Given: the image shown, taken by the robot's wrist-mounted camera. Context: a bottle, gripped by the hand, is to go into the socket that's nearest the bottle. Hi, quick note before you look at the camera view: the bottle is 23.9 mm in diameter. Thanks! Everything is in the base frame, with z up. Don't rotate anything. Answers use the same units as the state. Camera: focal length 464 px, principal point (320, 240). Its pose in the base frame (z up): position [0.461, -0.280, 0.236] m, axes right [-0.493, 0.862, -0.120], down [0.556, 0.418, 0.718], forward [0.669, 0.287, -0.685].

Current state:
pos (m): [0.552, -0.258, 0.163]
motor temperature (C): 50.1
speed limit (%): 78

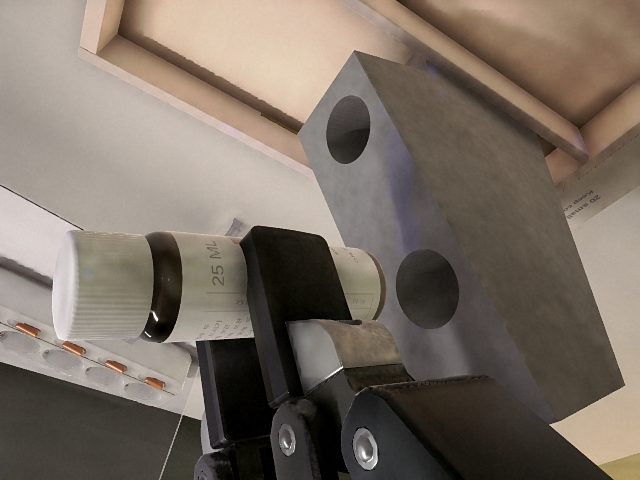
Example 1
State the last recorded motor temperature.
50.1 C

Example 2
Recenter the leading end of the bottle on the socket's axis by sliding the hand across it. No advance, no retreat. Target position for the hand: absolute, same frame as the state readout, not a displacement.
[0.554, -0.257, 0.165]

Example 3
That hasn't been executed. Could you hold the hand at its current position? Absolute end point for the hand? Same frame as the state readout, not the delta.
[0.552, -0.258, 0.163]
